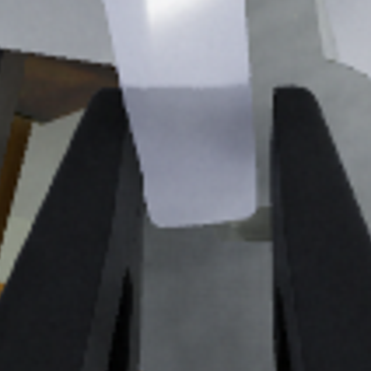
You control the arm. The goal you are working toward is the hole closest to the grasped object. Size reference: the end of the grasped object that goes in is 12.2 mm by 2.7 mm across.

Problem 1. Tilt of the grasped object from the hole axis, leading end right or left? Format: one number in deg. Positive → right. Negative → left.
-12
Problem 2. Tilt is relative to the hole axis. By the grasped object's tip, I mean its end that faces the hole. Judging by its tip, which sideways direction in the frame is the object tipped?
Left
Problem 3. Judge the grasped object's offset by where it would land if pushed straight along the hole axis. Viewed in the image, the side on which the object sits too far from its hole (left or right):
Left
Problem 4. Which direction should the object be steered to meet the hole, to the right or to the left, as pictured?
It should be steered to the right.
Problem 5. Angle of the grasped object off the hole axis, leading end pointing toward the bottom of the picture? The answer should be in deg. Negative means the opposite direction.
4
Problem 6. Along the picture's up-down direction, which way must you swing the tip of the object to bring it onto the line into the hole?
Upward
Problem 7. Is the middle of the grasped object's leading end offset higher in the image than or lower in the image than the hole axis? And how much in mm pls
2.7 mm lower
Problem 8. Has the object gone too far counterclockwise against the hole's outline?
Yes
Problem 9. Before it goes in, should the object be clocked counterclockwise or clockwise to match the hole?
clockwise
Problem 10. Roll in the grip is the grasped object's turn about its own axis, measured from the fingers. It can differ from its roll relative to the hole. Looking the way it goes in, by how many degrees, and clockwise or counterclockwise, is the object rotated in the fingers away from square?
It's rotated 6° counterclockwise away from square.
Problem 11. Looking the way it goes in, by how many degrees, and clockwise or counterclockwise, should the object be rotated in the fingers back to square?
It should be rotated 6° clockwise back to square.
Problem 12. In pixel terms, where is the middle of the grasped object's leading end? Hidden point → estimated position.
(203, 218)
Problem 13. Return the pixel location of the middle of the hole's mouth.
(264, 224)
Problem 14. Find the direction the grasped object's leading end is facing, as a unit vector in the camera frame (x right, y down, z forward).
[0.04, 0.46, 0.89]
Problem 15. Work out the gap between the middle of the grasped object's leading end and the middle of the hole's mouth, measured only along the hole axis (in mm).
17.5
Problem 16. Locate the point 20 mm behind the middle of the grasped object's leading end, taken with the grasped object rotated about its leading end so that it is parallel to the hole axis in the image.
(158, 175)
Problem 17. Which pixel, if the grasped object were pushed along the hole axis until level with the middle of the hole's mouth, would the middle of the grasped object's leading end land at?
(232, 246)
